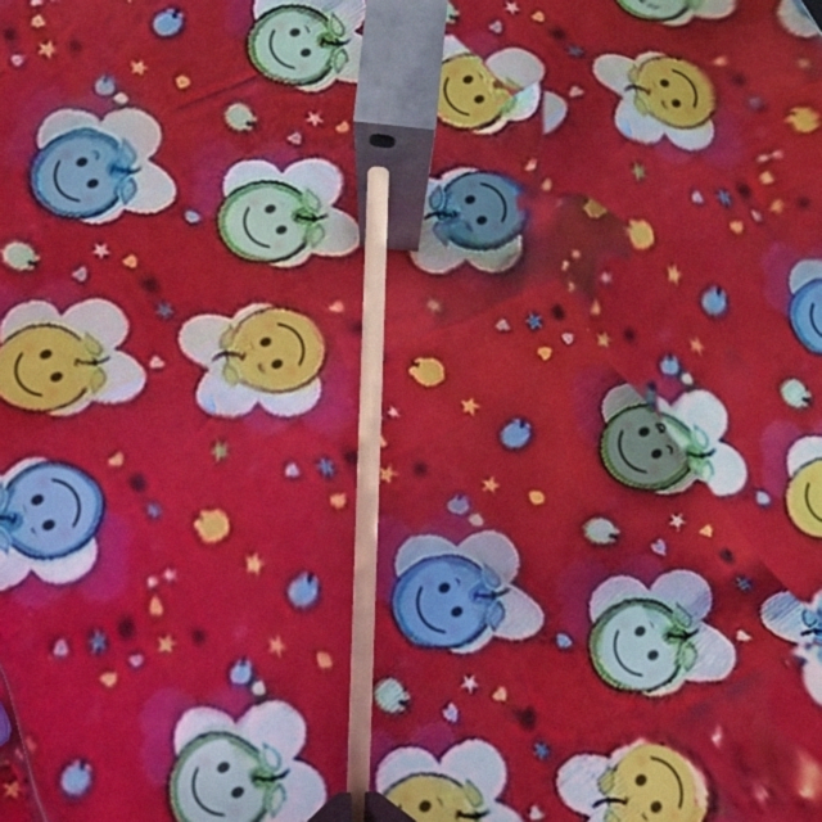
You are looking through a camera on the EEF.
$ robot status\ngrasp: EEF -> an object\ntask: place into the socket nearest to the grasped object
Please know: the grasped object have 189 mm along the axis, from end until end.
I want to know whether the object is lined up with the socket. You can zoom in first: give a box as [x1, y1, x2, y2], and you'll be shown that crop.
[280, 80, 510, 310]
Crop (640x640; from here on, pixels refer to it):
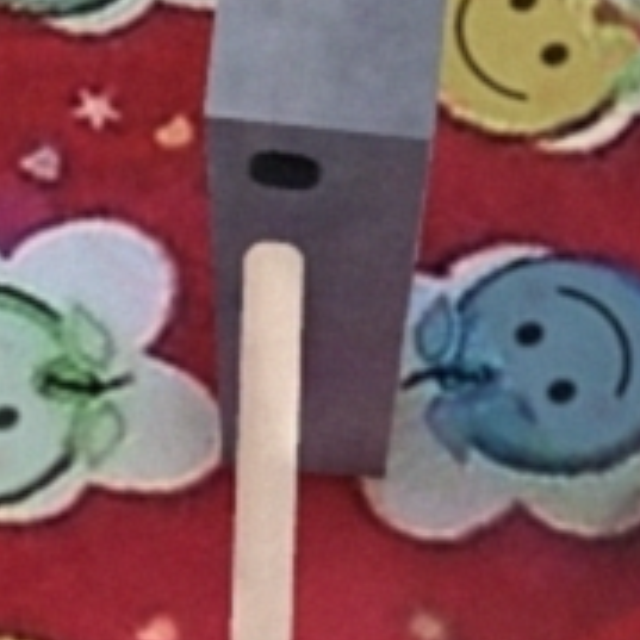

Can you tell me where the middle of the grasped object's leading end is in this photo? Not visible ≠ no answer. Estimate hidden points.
(273, 253)

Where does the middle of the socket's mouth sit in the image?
(284, 171)

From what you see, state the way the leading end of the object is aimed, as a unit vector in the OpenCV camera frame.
[0.02, -0.98, 0.18]

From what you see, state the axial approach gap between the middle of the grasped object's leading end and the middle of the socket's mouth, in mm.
6.0 mm

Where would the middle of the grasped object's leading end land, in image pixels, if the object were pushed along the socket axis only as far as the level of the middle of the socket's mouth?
(281, 185)

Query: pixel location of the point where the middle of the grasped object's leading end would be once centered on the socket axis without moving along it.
(277, 240)

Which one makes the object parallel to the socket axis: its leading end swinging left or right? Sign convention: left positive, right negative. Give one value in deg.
-3.8

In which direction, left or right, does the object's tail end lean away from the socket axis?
Right

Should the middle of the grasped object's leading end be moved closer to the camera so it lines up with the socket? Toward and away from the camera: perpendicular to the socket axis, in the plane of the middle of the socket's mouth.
Yes
